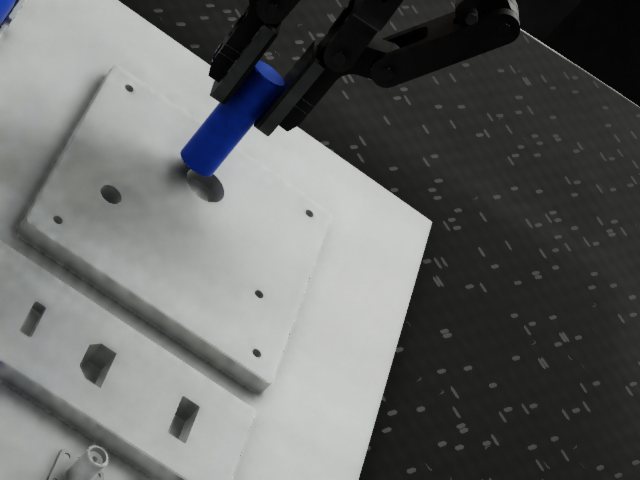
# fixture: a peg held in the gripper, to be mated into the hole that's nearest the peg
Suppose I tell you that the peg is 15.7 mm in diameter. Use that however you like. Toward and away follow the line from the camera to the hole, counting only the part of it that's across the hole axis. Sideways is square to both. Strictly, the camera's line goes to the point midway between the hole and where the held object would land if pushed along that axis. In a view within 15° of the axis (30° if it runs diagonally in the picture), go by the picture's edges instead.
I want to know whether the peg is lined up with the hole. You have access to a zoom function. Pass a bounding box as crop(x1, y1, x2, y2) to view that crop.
crop(100, 70, 300, 270)
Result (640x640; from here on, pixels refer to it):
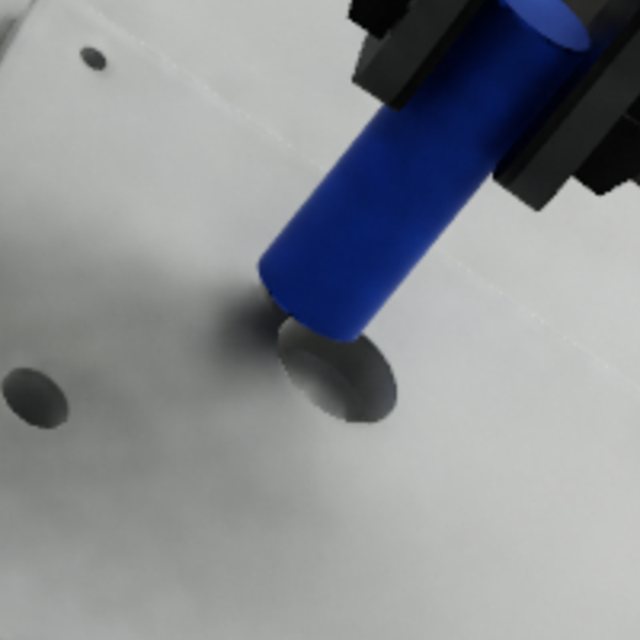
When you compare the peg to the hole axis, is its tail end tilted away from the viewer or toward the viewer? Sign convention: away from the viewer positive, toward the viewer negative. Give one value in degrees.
15
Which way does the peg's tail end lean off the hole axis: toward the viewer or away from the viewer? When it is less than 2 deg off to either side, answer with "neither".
Away
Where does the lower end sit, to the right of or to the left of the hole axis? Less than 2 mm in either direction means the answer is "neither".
Left
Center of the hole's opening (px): (338, 367)
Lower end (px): (306, 300)
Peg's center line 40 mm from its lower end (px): (497, 63)
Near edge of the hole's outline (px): (310, 399)
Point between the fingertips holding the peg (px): (486, 79)
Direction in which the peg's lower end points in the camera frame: [-0.61, 0.71, 0.37]
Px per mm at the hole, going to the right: 8.0
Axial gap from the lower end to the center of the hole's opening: 5.5 mm
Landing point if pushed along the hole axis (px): (284, 326)
